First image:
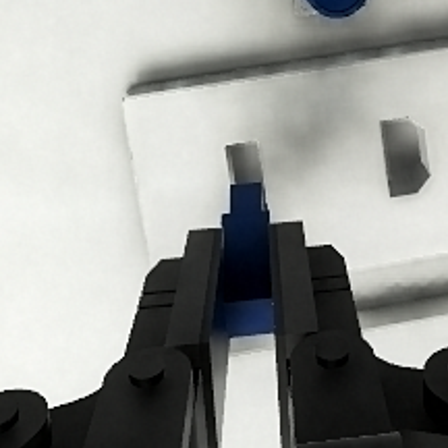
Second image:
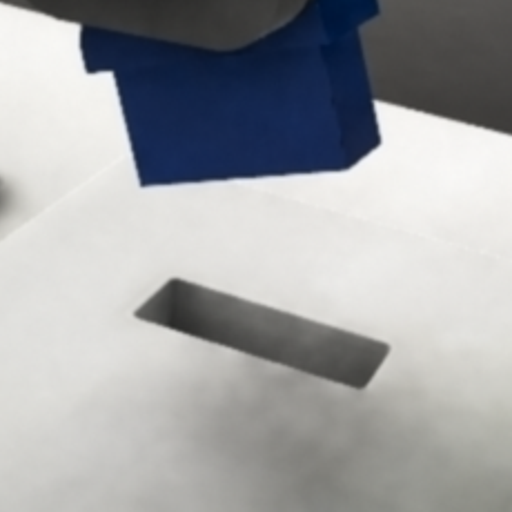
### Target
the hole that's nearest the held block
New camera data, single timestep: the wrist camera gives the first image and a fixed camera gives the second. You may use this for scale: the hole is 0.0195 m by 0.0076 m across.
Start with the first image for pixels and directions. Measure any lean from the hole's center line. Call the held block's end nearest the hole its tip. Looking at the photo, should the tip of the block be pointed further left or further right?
It should be pointed further right.
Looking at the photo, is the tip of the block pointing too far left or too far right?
It's pointing too far left.
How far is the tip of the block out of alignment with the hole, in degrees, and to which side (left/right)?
3 degrees, left
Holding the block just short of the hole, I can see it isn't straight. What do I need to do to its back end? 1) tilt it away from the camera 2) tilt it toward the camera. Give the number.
2
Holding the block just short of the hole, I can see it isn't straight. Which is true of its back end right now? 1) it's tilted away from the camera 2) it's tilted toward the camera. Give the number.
1
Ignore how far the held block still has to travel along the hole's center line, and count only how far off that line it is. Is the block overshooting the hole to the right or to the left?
right
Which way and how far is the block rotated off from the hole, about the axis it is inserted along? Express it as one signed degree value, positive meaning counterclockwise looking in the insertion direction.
-5°
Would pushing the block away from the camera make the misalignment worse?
Yes
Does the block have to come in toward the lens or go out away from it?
in
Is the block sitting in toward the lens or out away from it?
out
